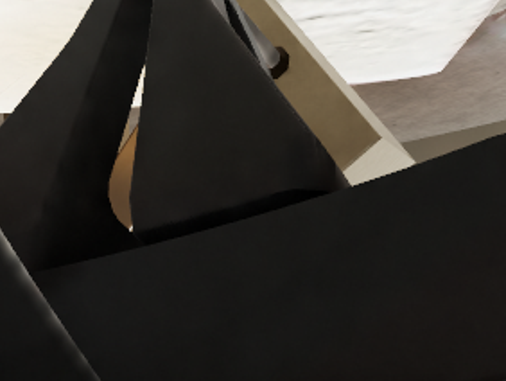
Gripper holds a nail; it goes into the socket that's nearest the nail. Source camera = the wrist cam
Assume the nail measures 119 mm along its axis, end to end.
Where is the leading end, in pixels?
[269, 58]
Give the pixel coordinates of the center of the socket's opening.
[272, 62]
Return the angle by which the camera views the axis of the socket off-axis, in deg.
28 degrees
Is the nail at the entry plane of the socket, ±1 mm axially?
No
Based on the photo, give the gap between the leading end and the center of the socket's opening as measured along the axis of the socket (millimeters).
15.4 mm
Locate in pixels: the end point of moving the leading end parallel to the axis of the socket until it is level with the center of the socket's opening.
[294, 76]
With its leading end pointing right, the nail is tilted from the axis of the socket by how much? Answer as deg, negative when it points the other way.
-4
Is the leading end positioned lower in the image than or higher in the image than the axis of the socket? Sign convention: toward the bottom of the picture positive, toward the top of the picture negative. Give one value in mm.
4.6
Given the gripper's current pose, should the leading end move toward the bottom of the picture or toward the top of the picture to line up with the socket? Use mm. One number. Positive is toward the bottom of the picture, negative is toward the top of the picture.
-4.6
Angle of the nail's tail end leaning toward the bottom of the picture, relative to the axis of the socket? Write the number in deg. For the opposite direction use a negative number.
-4
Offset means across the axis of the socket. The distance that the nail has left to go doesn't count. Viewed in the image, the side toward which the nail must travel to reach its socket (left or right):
Left
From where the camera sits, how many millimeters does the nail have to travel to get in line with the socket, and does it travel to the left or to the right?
5.2 mm, to the left
